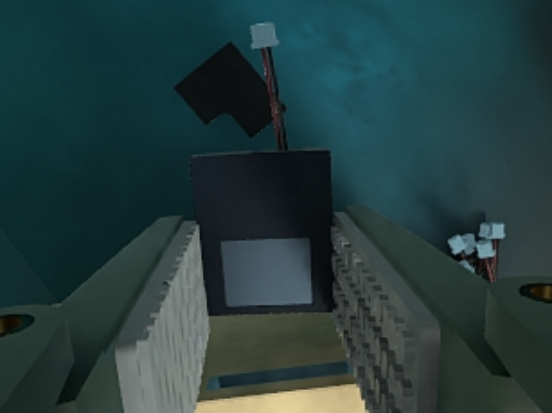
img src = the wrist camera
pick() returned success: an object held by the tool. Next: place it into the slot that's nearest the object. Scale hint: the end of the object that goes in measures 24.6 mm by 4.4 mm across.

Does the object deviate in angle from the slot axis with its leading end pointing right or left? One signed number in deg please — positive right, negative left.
-6

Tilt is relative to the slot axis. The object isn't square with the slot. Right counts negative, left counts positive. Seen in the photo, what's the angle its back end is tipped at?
-6°

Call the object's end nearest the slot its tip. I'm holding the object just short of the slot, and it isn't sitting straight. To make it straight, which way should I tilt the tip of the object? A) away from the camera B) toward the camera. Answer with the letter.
B

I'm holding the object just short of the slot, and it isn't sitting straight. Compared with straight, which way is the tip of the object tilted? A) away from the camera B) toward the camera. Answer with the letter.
A

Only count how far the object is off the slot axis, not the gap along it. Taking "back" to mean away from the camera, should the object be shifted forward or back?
forward

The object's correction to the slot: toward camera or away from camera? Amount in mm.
Toward camera, 3 mm.
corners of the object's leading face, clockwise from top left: (208, 308), (334, 304), (335, 312), (204, 316)
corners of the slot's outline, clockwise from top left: (217, 376), (347, 361), (348, 373), (213, 389)
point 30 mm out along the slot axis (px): (255, 223)
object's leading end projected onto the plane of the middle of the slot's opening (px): (280, 369)
